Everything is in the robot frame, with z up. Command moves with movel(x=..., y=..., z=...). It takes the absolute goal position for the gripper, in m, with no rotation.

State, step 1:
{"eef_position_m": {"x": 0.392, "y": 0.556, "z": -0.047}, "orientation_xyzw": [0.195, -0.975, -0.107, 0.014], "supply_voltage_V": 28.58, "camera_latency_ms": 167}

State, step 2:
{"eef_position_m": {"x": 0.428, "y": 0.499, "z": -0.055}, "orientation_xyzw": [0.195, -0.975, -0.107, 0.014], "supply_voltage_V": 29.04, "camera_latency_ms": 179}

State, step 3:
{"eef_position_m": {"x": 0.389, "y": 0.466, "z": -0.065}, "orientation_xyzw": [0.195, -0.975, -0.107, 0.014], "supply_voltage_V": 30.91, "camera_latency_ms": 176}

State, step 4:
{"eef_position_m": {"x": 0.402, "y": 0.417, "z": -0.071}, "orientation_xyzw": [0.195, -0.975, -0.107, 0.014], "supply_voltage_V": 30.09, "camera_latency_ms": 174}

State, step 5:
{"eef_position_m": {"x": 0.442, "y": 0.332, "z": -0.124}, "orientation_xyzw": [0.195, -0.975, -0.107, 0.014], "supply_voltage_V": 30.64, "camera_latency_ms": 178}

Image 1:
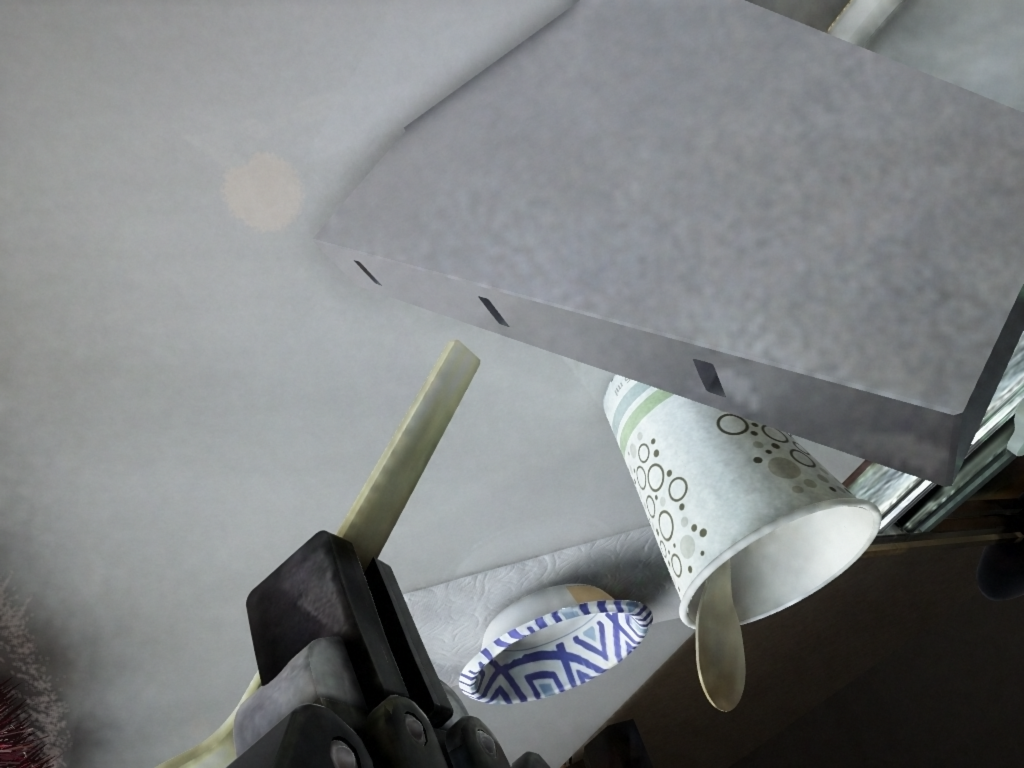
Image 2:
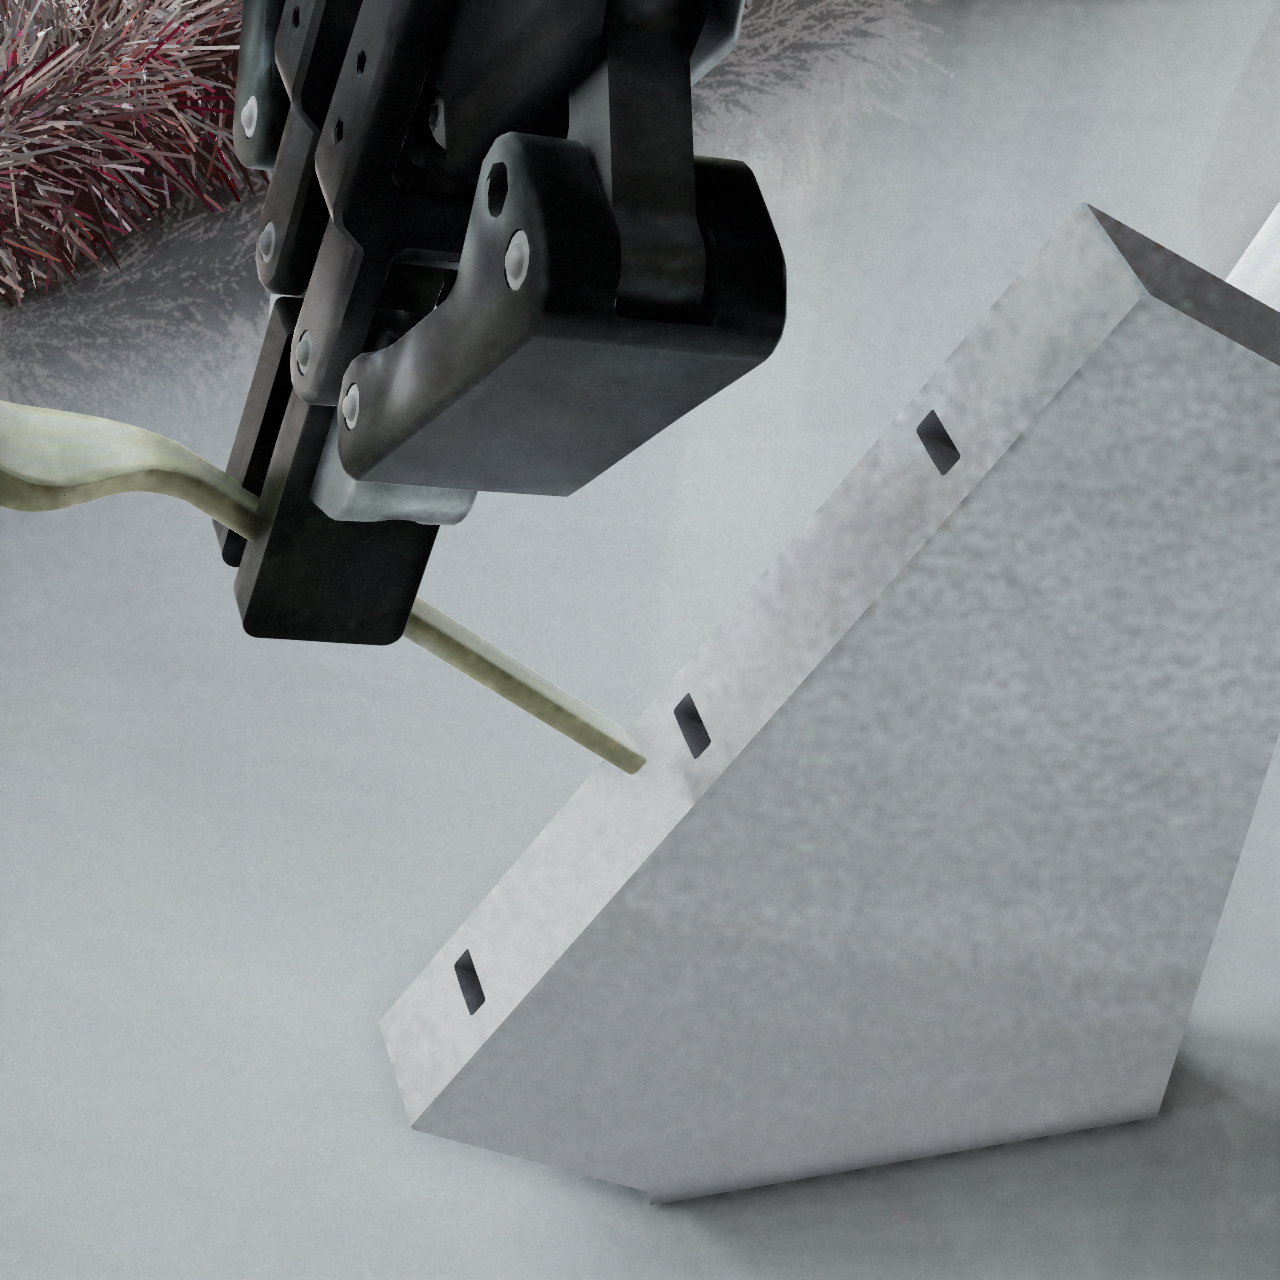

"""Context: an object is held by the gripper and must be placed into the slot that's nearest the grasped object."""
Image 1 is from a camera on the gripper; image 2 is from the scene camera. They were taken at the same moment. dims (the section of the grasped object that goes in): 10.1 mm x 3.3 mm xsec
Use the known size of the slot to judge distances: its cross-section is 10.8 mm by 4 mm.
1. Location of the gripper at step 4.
{"x": 0.402, "y": 0.417, "z": -0.071}
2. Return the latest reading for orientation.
[0.195, -0.975, -0.107, 0.014]
